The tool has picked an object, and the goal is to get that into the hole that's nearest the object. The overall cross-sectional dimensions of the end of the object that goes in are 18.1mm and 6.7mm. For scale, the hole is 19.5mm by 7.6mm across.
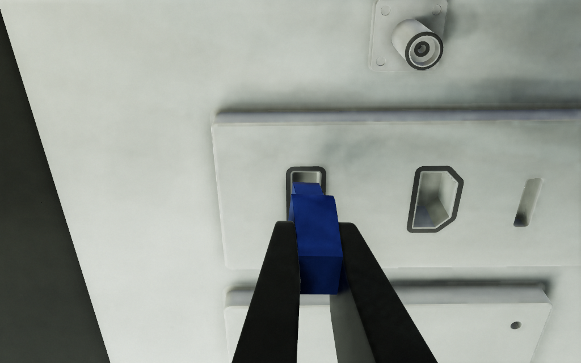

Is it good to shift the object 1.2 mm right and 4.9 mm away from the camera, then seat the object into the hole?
No. Swing the object's back end 6 degrees left and 5 degrees away from the camera, pivoting on its leading end. Twist it 6 degrees counterclockwise, as seen from its back end. Then make that move, and guide it straight in.

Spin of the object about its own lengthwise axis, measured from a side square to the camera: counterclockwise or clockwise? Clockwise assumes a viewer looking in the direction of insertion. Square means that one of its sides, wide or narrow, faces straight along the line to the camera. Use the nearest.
clockwise

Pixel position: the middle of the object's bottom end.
(302, 214)

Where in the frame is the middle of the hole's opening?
(305, 202)

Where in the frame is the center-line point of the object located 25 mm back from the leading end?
(317, 274)

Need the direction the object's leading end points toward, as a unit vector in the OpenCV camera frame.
[-0.11, -0.42, 0.90]

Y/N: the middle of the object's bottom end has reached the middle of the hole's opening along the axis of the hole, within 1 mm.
no

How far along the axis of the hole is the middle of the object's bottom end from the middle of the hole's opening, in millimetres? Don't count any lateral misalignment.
13.3 mm

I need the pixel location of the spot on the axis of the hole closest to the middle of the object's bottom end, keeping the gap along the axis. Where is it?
(307, 229)

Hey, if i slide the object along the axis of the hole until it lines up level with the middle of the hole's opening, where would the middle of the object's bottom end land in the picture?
(300, 187)
